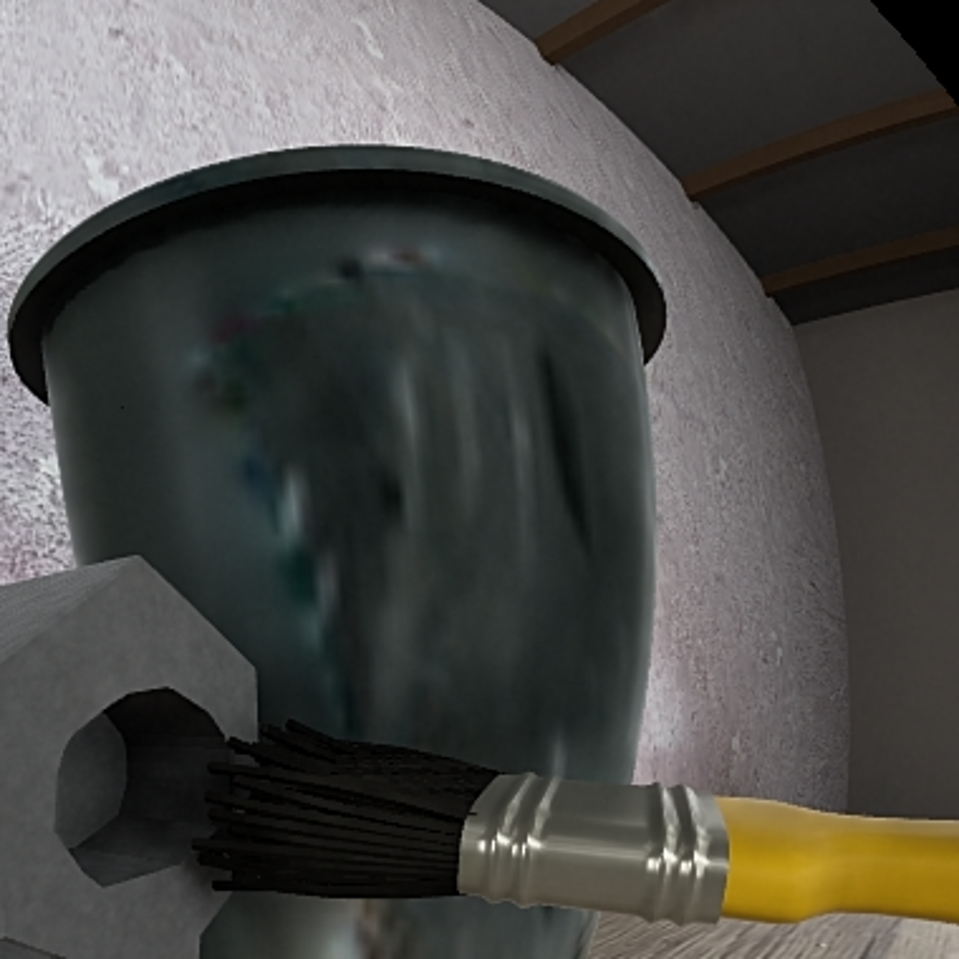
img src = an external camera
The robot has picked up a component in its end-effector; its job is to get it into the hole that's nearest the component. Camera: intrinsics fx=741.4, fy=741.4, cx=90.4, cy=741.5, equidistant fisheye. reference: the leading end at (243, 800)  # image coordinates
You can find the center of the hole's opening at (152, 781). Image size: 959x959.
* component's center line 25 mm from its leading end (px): (433, 821)
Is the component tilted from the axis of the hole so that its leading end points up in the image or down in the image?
up
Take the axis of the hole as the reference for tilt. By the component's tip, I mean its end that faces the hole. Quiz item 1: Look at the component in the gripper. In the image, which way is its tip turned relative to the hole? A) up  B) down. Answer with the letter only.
A
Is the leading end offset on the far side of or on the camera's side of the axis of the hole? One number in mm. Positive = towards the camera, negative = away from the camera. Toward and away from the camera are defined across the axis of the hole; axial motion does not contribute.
-16.3
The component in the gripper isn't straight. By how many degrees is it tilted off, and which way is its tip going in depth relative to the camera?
6°, tip toward the camera
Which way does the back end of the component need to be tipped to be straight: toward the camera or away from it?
The back end needs to be tipped toward the camera.
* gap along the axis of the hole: 1.4 mm
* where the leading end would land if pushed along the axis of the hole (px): (234, 799)
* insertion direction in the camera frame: [-0.69, -0.02, 0.72]
